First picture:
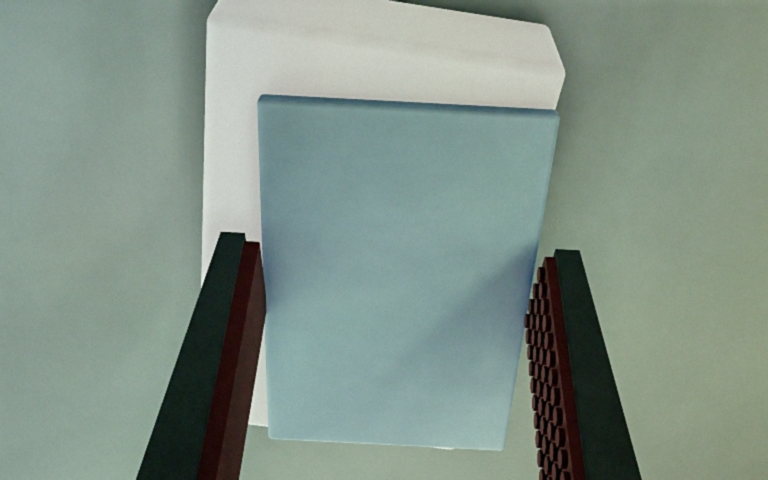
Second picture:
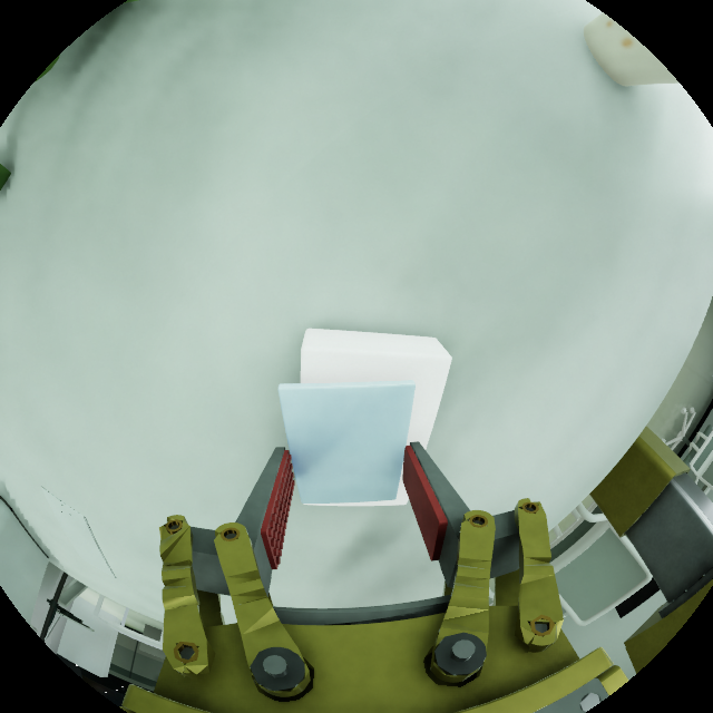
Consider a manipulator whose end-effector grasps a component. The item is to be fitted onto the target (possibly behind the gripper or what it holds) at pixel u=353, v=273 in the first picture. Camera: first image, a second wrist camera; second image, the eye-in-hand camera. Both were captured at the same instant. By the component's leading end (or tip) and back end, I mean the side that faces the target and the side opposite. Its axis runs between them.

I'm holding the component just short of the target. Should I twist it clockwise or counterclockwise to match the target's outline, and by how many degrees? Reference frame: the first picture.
Clockwise, 6 degrees.
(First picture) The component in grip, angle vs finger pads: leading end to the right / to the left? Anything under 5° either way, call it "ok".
ok
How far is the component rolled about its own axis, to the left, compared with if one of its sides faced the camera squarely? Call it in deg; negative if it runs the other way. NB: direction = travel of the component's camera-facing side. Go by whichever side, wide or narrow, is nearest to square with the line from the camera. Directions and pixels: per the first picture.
-2
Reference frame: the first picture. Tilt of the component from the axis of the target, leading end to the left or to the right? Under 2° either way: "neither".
neither
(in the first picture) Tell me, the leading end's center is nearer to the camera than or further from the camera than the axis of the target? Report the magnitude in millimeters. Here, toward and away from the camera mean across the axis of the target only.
Further, 0.4 mm
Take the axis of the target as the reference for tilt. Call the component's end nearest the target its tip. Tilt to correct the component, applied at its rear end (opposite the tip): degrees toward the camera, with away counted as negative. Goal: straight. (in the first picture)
-4°
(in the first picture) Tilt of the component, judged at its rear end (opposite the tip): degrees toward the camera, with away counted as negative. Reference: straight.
4°
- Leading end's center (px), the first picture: (396, 288)
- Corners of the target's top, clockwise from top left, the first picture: (204, 14), (569, 69), (456, 453), (196, 421)
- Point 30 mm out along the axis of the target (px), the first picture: (343, 370)
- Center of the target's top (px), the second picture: (366, 447)
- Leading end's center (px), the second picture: (347, 452)
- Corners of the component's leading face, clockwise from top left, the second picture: (278, 383), (414, 379), (395, 495), (301, 499)
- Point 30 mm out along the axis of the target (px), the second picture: (373, 493)
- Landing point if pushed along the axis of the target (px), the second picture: (347, 447)
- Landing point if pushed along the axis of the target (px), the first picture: (396, 278)
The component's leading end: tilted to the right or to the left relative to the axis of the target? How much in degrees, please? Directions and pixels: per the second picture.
Right, 1°
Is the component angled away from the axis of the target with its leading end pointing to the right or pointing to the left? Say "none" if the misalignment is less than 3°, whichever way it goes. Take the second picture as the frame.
none
